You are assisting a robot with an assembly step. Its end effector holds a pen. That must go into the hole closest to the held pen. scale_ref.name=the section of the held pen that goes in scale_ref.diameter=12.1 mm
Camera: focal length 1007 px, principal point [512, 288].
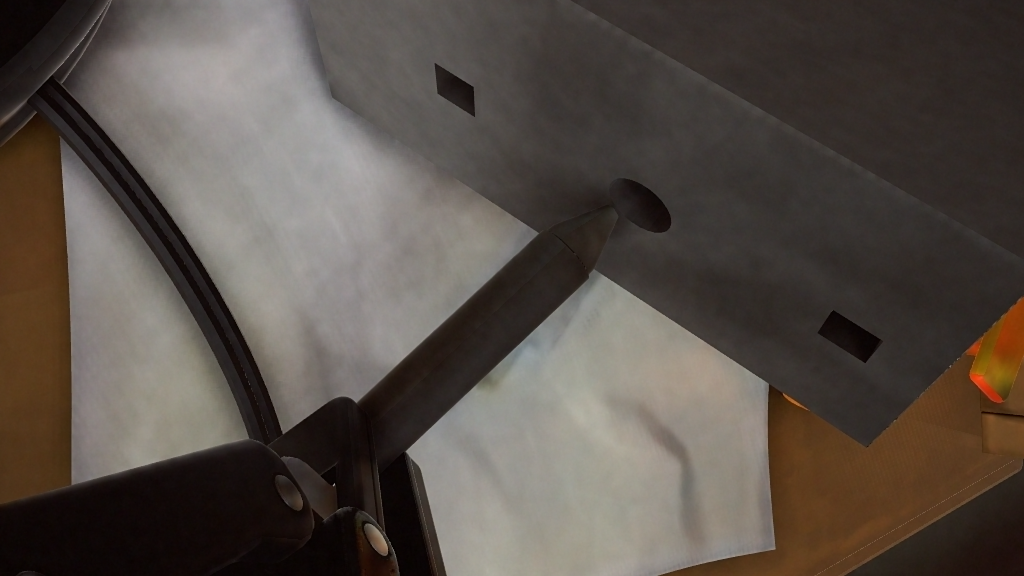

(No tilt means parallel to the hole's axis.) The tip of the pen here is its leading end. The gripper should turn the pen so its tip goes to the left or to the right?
So the tip goes to the left.
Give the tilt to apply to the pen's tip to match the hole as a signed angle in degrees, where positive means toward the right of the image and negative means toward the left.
-7°
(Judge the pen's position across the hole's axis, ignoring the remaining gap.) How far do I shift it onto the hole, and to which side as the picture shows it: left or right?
3.2 mm to the right
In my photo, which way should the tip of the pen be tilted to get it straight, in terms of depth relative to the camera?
Away from the camera
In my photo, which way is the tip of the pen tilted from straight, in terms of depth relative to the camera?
Toward the camera
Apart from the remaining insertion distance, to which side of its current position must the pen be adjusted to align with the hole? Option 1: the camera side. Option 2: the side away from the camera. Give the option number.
1
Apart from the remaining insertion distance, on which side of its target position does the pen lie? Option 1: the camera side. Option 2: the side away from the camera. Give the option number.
2
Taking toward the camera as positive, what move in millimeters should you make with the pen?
4.2 mm
